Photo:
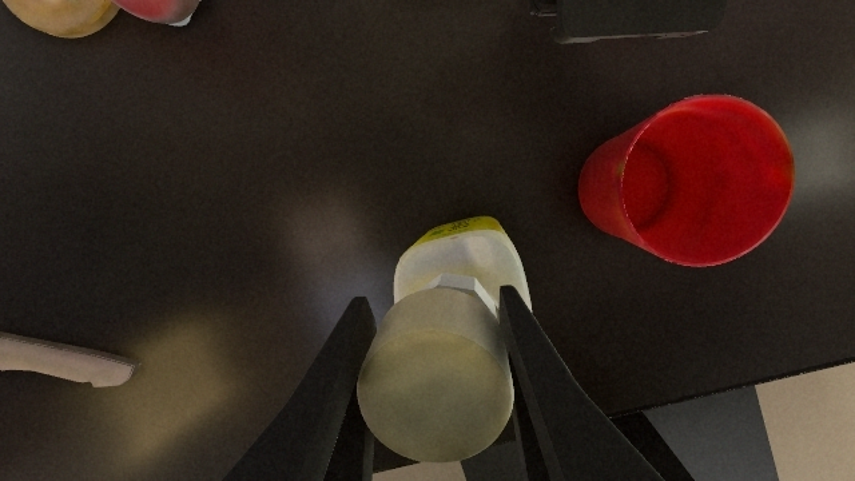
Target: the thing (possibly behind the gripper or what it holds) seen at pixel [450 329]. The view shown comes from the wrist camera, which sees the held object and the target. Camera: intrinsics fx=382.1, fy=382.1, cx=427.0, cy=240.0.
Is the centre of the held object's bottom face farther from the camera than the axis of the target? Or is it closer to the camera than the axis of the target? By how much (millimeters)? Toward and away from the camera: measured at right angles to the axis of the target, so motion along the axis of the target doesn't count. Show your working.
Leading end at [439, 348], target at [450, 329]
Gap along the axis ≈ 15.7 mm
Pushed straight on, it lands at [444, 327]
Its miss has a component of 1.0 px closer to the camera
Scale that way ≈ 3.17 px/mm
Offset = 1.0 / 3.17 = 0.3 mm
Answer: Closer, 0.3 mm
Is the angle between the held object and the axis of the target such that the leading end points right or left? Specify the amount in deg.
Left, 3 degrees
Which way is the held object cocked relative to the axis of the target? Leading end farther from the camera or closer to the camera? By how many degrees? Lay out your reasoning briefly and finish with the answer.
If it were straight, the held object would be seen about 24° from end-on
It's seen about 31° from end-on
Its rear end leans 31 - 24 = 7° farther from the camera, so its leading end points closer to the camera
Answer: Closer, 7 degrees
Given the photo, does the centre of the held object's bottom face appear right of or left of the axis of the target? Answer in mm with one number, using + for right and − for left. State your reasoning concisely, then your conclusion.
Leading end at [439, 348], target at [450, 329]
Gap along the axis ≈ 15.7 mm
Pushed straight on, it lands at [444, 327]
Its miss has a component of 6.4 px left
Scale that way ≈ 3.33 px/mm
Offset = 6.4 / 3.33 = 1.9 mm
Answer: -1.9
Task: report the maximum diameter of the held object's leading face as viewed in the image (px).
129 px
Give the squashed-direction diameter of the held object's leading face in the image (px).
115 px
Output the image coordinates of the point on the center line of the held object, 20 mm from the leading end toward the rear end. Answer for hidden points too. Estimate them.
[434, 399]
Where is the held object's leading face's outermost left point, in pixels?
[375, 336]
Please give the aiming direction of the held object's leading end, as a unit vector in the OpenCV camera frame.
[0.08, -0.26, 0.96]
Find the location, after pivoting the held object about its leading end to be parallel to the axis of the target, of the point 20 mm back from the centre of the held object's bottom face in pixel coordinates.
[431, 387]
